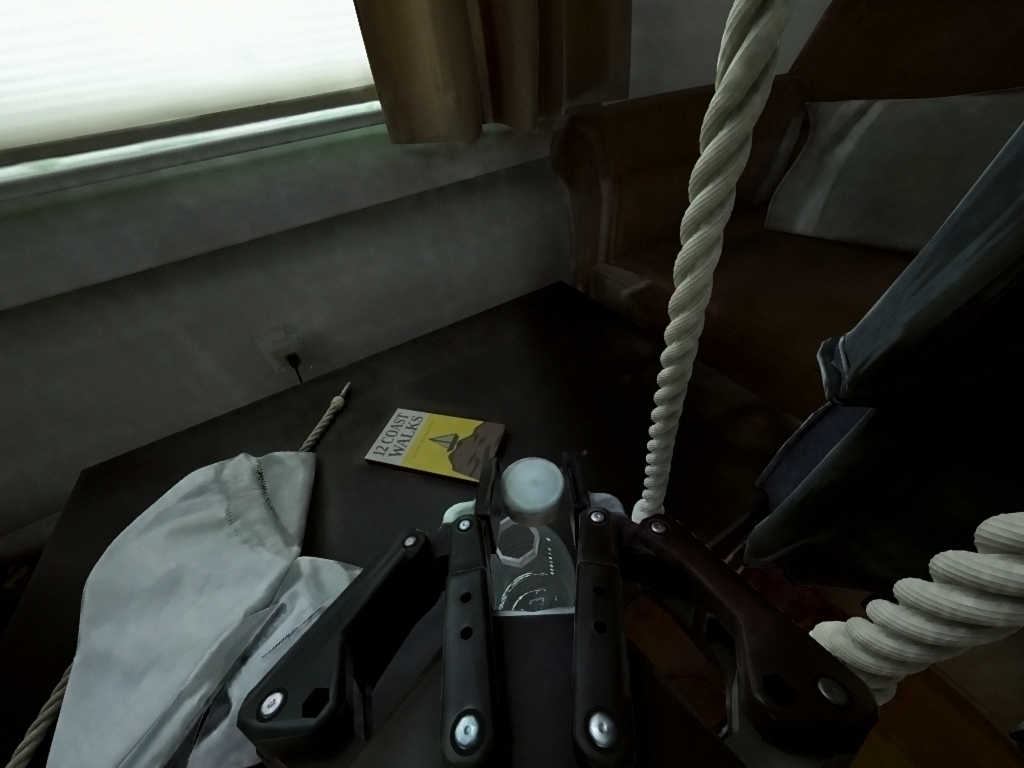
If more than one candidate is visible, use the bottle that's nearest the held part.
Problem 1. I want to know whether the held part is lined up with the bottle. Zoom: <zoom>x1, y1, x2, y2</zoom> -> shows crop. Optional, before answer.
<zoom>460, 450, 630, 620</zoom>
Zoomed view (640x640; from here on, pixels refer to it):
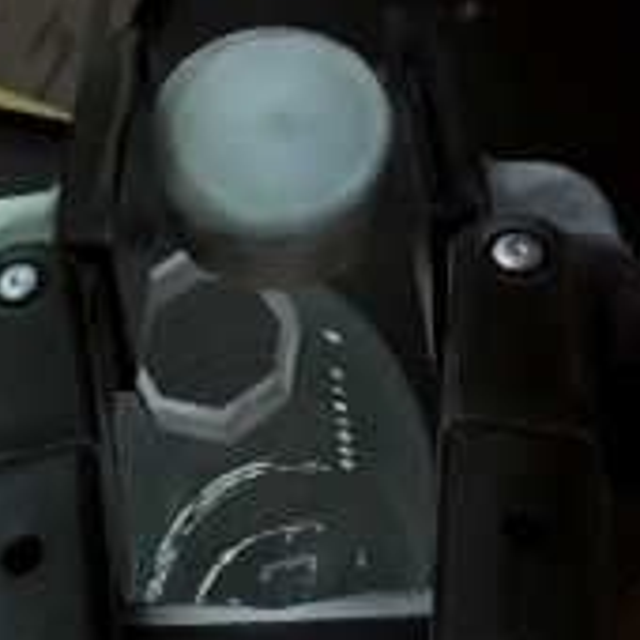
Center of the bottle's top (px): [207, 327]
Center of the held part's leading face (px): [276, 178]
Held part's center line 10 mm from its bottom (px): [269, 131]
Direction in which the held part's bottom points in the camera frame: [0.13, 0.77, 0.63]
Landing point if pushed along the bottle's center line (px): [291, 278]
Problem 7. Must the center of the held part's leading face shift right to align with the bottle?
No
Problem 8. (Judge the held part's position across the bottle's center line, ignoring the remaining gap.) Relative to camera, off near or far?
Far
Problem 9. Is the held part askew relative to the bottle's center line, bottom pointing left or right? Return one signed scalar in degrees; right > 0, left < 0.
0
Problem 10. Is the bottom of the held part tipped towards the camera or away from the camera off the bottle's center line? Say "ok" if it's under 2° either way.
Towards
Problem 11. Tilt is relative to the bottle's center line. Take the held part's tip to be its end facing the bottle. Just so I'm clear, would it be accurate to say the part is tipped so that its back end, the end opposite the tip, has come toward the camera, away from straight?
No
